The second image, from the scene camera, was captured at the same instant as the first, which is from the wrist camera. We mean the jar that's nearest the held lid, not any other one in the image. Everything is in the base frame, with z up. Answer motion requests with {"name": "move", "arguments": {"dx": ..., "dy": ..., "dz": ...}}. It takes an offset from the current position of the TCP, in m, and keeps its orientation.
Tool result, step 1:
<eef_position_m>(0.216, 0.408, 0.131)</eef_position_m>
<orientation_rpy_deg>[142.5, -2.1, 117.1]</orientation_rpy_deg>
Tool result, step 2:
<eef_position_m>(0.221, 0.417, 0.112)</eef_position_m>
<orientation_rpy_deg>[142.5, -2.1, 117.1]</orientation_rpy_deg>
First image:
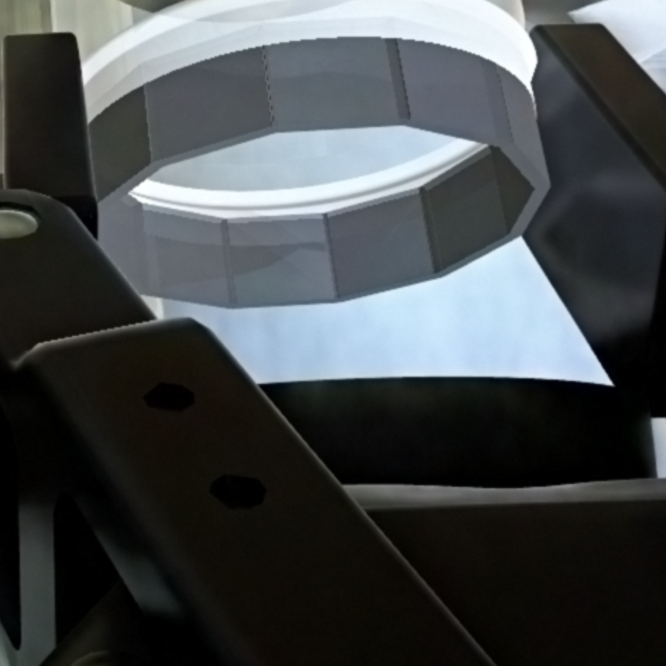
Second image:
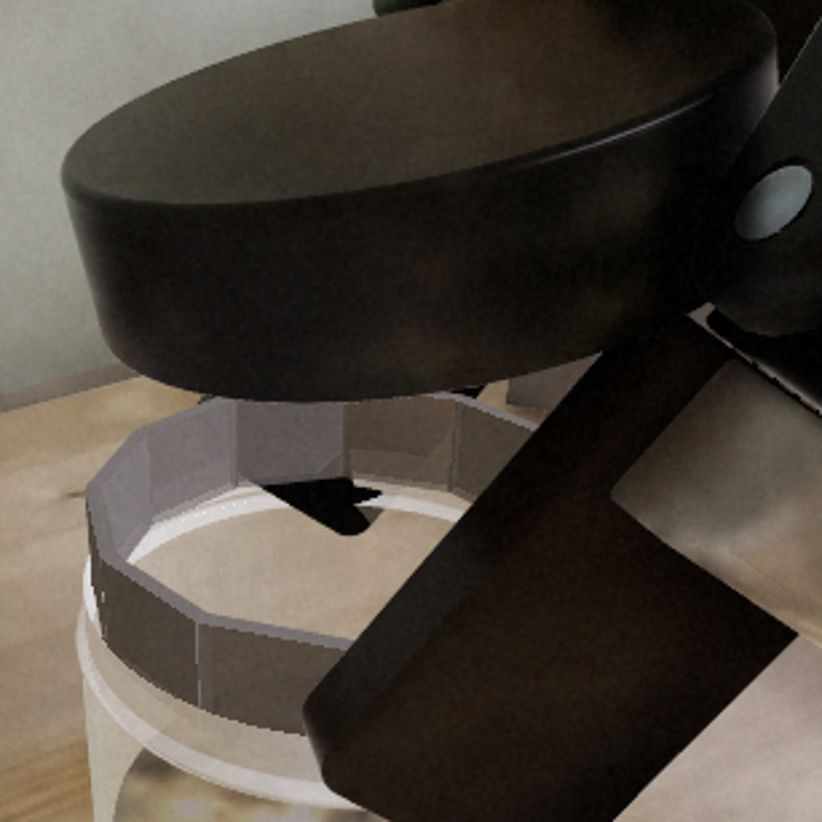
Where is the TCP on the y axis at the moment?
0.417

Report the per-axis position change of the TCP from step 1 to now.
(0.005, 0.009, -0.019)
